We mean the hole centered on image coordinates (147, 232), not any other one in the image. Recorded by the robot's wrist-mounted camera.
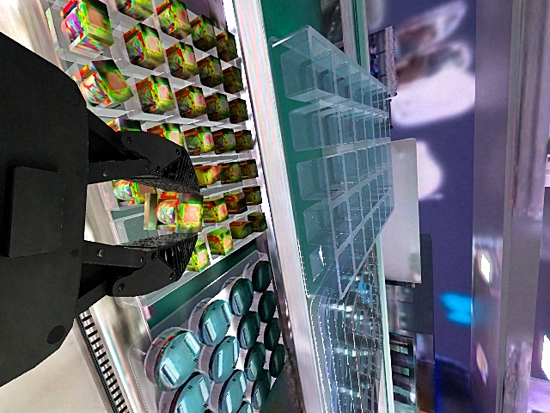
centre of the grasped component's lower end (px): [161, 211]
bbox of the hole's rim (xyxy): [122, 209, 168, 258]
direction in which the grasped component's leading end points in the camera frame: [-0.80, -0.02, 0.61]
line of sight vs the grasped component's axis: 25.8 deg
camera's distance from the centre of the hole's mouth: 27.7 cm
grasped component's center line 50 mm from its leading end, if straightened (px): [197, 209]
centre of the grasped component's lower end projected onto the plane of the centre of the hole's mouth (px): [140, 212]
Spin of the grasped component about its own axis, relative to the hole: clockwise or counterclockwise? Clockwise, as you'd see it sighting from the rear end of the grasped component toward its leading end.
clockwise
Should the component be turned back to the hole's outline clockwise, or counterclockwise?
counterclockwise
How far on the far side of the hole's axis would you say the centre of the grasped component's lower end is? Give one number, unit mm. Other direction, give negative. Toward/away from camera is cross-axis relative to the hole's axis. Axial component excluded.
-8.2
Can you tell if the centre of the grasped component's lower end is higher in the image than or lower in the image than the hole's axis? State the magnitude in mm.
higher, 21.3 mm
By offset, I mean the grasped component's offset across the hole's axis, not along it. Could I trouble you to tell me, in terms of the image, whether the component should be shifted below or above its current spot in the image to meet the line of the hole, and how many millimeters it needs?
Below, 21.3 mm
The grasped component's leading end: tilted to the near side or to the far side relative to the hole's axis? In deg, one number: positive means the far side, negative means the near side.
7.1
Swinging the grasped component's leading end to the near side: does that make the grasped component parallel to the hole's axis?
yes
